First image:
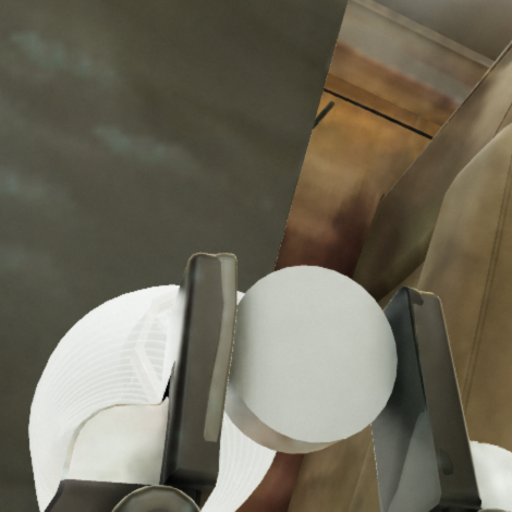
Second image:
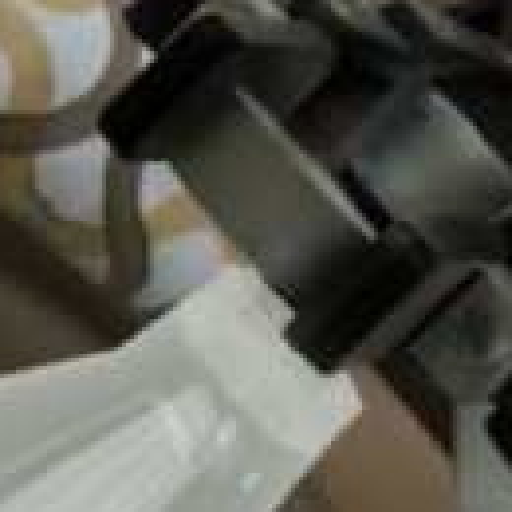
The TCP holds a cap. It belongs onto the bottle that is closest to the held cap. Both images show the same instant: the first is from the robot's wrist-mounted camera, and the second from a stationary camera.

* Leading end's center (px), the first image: (294, 366)
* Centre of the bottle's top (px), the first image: (206, 343)
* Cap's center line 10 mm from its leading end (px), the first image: (311, 351)
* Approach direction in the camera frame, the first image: [-0.34, 0.46, 0.82]
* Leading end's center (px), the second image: (240, 230)
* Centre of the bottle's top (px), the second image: (297, 335)
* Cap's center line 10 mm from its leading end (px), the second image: (298, 177)
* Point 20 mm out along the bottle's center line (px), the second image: (415, 224)
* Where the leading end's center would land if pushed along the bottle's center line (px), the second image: (223, 245)
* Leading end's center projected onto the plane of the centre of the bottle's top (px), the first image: (289, 370)
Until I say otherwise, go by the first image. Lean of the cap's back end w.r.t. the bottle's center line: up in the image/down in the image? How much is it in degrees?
Down, 0.5°
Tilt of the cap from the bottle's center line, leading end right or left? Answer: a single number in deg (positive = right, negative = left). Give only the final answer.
0.3
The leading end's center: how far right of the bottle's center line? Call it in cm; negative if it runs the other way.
1.57
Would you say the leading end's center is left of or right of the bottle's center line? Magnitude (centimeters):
Right, 1.57 cm
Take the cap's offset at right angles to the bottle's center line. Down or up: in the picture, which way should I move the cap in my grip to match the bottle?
up
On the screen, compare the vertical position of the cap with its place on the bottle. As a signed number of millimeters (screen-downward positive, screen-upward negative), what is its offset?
+3.5 mm
